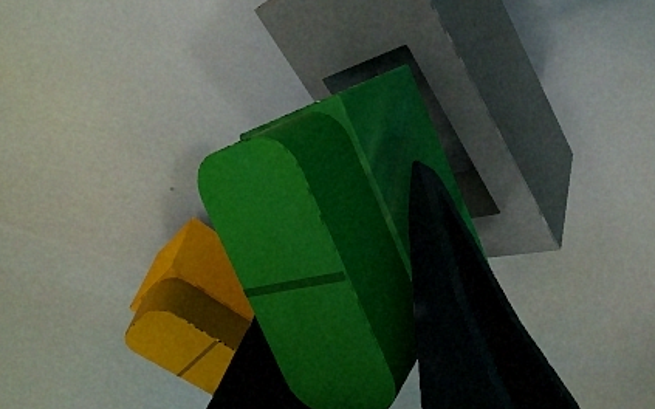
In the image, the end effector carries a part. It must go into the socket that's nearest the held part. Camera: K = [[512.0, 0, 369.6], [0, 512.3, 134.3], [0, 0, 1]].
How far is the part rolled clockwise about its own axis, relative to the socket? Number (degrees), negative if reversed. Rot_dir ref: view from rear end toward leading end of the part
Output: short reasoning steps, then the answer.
Across its leading end, its midline runs from x=362, y=82 to x=443, y=275
Matched to the socket, that would run from x=363, y=81 to x=442, y=275
So it's rolled about 1° anticlockwise
Answer: -1
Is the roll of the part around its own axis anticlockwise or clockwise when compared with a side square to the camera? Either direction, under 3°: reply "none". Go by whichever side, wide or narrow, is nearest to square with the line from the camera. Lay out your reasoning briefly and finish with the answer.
Across its leading end, its midline runs from x=362, y=82 to x=443, y=275
Square to the camera, that would run from x=332, y=104 to x=478, y=261
So it's rolled about 24° clockwise
Answer: Clockwise
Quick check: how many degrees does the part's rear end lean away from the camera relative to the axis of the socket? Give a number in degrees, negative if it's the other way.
-14
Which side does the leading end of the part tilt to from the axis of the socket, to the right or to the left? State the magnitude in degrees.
Right, 11°
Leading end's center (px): x=403, y=180
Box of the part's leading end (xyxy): [321, 63, 491, 282]
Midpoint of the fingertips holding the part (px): x=374, y=182
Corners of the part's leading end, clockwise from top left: x=321, y=99, x=408, y=63, x=491, y=267, x=399, y=282
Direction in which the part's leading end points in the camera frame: [0.44, -0.28, 0.85]
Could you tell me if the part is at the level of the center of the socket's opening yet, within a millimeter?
No
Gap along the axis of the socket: 14.9 mm
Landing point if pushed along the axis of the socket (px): x=418, y=150
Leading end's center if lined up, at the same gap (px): x=396, y=176
